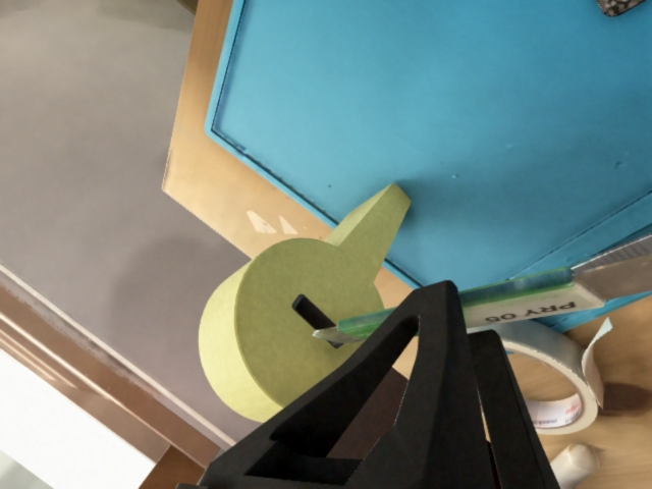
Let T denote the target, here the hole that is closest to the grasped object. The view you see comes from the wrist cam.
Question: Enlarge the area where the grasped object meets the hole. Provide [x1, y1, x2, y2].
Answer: [260, 240, 430, 410]
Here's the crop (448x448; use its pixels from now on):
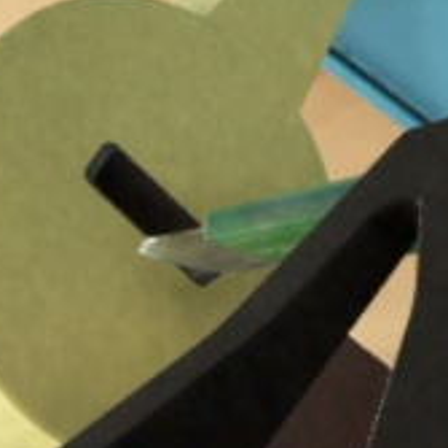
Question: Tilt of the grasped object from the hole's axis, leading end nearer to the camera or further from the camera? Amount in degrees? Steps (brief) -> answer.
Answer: If it were straight, the grasped object would be seen about 34° from end-on
It's seen about 42° from end-on
Its back end leans 42 - 34 = 8° further from the camera, so its leading end points nearer to the camera
=> nearer, 8 degrees
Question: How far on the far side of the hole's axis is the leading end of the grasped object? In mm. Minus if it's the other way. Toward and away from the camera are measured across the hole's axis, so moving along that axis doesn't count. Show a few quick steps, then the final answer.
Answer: Leading end at (167, 261), hole at (158, 216)
Gap along the axis ≈ 5.6 mm
Pushed straight in, it lands at (148, 268)
Its miss has a component of 26.7 px nearer to the camera
Scale that way ≈ 5.26 px/mm
Offset = 26.7 / 5.26 = 5.1 mm
=> -5.1
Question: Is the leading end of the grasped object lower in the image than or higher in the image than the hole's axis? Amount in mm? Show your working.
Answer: Leading end at (167, 261), hole at (158, 216)
Gap along the axis ≈ 5.6 mm
Pushed straight in, it lands at (148, 268)
Its miss has a component of 45.2 px toward the bottom of the picture
Scale that way ≈ 6.46 px/mm
Offset = 45.2 / 6.46 = 7.0 mm
=> lower, 7.0 mm
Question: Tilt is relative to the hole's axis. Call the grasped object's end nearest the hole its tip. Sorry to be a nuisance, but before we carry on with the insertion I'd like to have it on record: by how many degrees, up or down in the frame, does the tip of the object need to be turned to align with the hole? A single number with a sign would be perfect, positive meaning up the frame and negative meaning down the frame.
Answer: -5°
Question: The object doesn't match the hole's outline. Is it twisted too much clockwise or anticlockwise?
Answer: anticlockwise
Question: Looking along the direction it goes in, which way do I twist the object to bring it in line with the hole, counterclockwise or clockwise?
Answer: Twist it 30° clockwise.
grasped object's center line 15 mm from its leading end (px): (236, 247)
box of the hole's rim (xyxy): [94, 152, 215, 277]
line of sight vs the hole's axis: 35 degrees
